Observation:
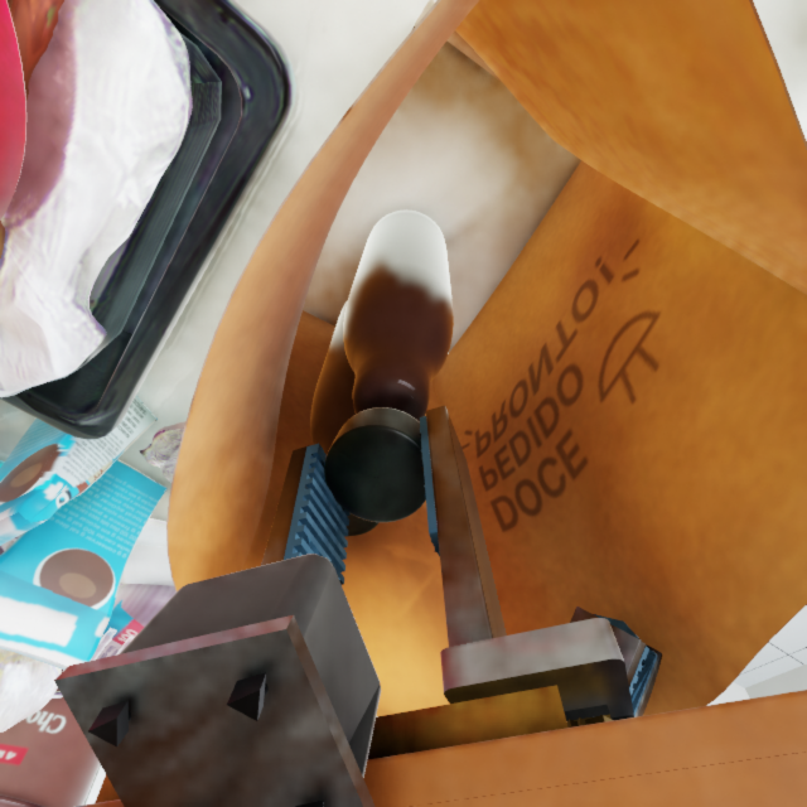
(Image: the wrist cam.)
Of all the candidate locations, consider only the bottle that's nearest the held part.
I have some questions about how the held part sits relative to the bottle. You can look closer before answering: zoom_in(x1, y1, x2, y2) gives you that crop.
zoom_in(280, 360, 450, 530)
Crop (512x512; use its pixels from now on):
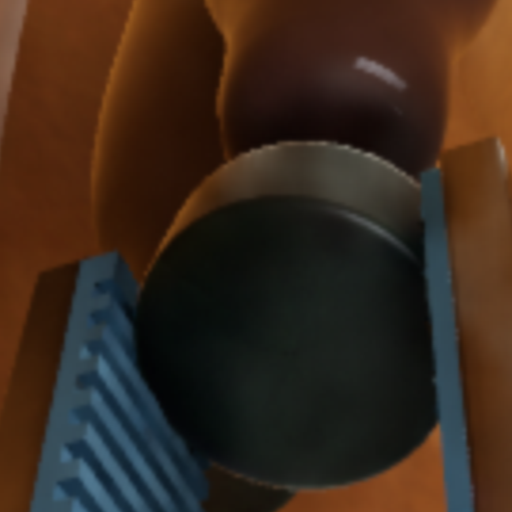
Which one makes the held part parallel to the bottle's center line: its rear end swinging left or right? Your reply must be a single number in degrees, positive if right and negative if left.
6
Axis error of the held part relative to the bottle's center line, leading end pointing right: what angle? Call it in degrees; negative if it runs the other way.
6
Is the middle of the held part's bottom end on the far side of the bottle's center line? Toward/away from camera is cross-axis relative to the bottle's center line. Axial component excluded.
yes
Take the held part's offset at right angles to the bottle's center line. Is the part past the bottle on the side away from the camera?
Yes
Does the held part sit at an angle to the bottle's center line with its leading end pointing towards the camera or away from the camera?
away
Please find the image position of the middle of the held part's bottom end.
(315, 281)
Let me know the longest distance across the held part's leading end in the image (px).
303
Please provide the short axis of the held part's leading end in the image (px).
268
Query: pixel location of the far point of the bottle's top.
(322, 228)
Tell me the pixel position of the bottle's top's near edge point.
(337, 75)
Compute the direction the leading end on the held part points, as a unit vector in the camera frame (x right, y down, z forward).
[0.11, -0.36, 0.93]
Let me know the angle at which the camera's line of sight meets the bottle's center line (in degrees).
36
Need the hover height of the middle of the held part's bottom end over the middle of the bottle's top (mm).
18
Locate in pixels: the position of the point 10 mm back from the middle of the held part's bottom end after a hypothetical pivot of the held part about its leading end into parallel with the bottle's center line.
(308, 348)
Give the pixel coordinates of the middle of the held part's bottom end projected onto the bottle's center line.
(320, 257)
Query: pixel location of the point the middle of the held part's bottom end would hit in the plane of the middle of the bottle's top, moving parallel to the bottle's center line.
(325, 177)
